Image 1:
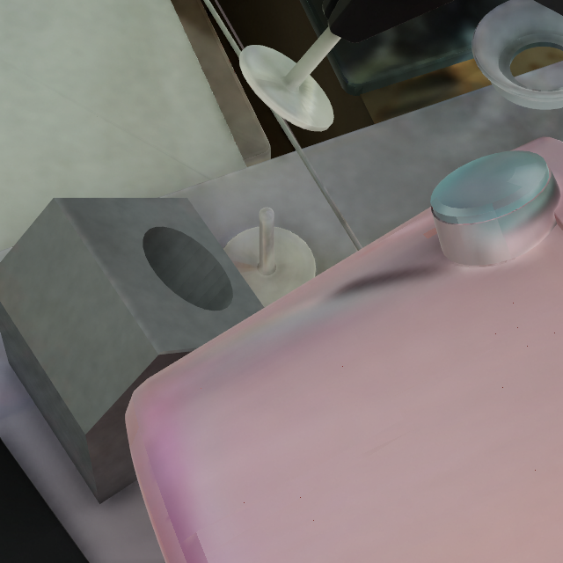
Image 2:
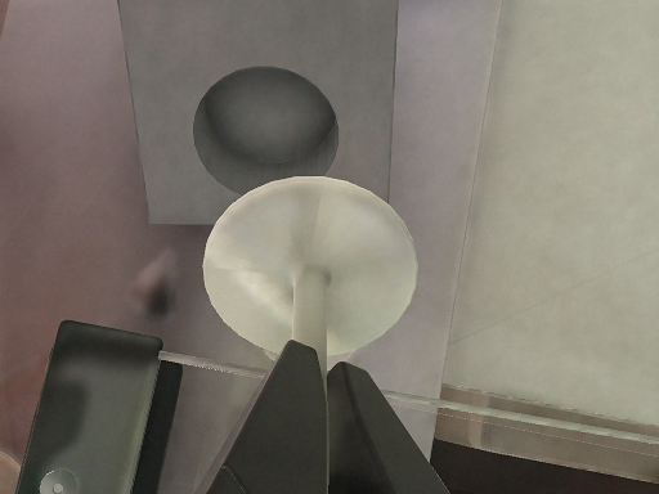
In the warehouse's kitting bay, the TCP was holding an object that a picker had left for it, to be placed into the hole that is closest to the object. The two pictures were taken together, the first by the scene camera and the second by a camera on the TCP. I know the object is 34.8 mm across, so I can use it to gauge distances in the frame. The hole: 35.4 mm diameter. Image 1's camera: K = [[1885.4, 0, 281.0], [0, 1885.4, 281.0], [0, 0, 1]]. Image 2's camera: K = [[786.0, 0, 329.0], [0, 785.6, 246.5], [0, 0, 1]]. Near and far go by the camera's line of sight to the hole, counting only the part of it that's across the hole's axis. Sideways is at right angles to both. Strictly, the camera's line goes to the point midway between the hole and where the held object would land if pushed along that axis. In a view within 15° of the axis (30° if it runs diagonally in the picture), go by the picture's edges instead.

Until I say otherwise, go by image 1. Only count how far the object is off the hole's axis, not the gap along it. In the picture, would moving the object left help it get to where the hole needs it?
No
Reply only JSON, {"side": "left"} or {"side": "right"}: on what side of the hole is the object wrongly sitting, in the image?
{"side": "left"}
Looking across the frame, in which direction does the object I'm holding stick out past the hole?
To the left.
